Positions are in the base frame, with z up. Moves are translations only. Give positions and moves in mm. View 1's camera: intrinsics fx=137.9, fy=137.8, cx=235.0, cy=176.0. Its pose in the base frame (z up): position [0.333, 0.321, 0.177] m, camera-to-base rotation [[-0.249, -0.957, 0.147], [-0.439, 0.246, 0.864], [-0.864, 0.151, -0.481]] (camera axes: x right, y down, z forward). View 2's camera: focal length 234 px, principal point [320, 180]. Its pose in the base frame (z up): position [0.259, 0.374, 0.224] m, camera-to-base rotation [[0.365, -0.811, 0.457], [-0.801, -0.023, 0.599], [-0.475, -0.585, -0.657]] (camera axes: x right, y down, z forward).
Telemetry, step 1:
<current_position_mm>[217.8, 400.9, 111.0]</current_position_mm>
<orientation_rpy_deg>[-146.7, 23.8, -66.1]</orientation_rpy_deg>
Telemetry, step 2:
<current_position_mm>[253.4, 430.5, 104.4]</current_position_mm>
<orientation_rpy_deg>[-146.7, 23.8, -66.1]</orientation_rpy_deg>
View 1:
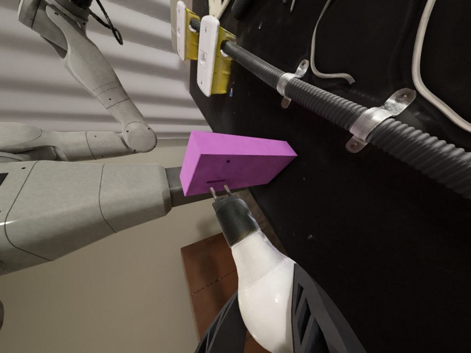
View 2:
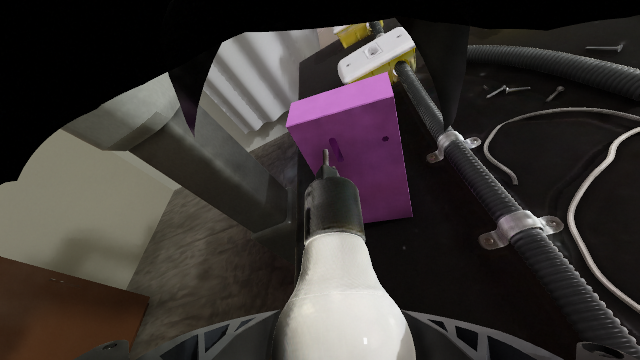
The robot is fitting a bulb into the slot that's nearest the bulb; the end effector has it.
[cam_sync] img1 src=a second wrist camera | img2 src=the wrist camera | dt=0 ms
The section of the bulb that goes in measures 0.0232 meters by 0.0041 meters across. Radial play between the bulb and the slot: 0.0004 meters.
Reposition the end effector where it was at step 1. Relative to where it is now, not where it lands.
[-35.6, -29.6, 6.6]
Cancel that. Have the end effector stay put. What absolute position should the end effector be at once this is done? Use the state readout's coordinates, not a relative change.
[253.4, 430.5, 104.4]
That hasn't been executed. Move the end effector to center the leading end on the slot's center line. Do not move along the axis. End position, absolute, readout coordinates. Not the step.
[255.8, 424.1, 106.9]
